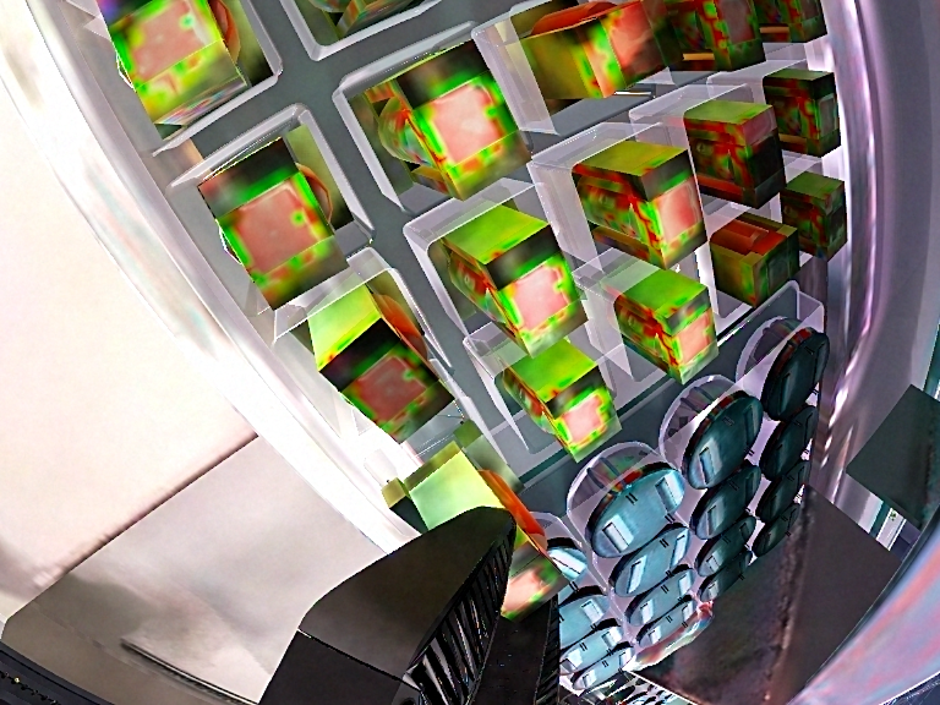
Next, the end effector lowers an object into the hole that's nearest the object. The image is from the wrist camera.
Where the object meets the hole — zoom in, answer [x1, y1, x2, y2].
[230, 280, 600, 650]
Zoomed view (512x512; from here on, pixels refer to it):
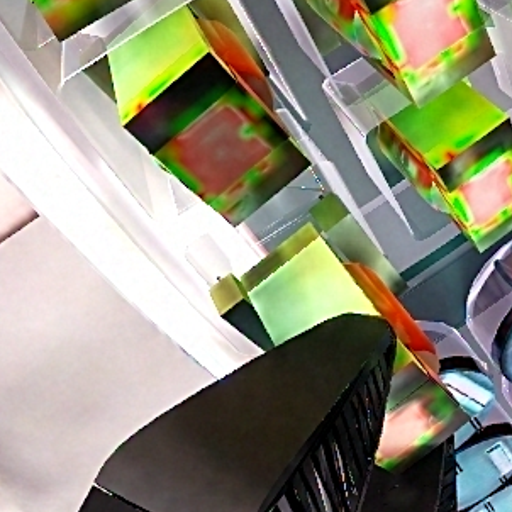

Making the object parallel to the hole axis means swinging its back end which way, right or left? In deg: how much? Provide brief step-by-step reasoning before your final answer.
Leading end at (297, 265)
50 mm back along its center line: (398, 417)
If it were straight, that would be at (385, 424)
The difference has a component of 15.2 px right
At about 5.31 px/mm, that's 15.2 / 5.31 = 2.9 mm
Its back end leans asin(2.9 / 50) = 3° that way, so its leading end points left
=> left, 3°

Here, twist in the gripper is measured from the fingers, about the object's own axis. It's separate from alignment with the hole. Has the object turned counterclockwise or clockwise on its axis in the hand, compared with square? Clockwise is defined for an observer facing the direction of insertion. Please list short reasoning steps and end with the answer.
Across its leading end, its midline runs from (247, 305) to (347, 225)
Square in the fingers, that would run from (244, 301) to (350, 229)
So it's rolled about 5° counterclockwise
=> counterclockwise

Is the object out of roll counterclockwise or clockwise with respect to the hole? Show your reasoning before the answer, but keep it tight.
Across its leading end, its midline runs from (247, 305) to (347, 225)
Matched to the hole, that would run from (243, 301) to (350, 229)
So it's rolled about 6° counterclockwise
=> counterclockwise

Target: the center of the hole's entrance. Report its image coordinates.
(292, 257)

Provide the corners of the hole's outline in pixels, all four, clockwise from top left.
(179, 250), (329, 156), (390, 261), (261, 341)

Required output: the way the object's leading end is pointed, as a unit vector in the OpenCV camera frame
[-0.42, -0.40, 0.82]

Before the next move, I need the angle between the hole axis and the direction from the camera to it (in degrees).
43°

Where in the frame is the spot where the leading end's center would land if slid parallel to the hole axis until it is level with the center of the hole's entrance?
(292, 257)

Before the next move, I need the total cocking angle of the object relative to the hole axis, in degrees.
3°
